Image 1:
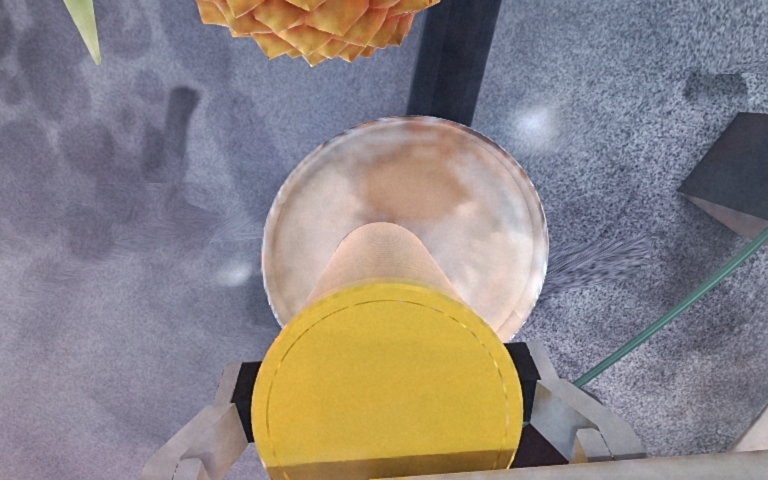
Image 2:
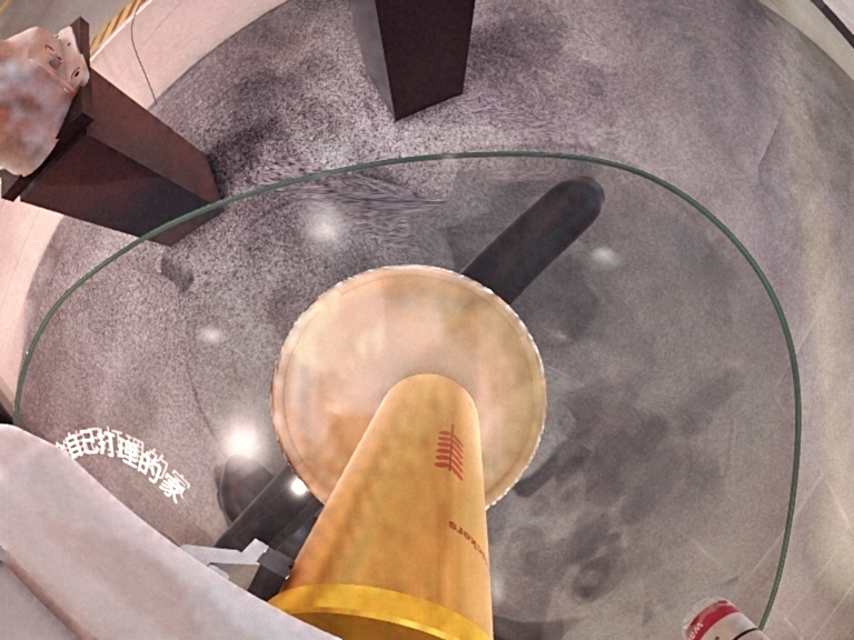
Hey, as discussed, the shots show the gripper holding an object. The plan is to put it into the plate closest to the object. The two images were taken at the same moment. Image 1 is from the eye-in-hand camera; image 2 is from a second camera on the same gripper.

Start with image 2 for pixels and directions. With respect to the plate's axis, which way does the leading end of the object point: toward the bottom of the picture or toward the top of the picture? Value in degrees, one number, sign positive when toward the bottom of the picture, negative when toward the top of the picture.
-10

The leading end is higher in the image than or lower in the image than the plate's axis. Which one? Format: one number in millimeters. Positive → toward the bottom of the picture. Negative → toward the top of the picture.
7.0

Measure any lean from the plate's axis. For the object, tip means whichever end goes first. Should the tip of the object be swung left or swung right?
It should be swung left.

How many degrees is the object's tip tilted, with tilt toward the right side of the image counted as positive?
4°
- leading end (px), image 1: (381, 271)
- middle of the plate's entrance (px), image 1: (405, 264)
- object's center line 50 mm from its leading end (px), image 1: (382, 288)
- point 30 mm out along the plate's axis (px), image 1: (409, 281)
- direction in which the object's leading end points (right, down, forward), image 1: [-0.01, -0.12, 0.99]
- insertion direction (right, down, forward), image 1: [-0.04, -0.30, 0.95]
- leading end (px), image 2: (428, 419)
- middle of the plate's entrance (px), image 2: (406, 407)
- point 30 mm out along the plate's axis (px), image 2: (403, 417)
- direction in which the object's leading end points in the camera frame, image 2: [0.08, -0.15, 0.98]
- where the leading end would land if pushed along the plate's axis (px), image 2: (428, 417)
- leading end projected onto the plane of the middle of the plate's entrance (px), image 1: (381, 268)

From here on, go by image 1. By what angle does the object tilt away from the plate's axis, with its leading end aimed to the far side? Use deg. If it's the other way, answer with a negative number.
11

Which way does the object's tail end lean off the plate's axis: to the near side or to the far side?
near side

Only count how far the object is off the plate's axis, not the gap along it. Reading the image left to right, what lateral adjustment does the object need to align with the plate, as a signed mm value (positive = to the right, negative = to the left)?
+17.0 mm
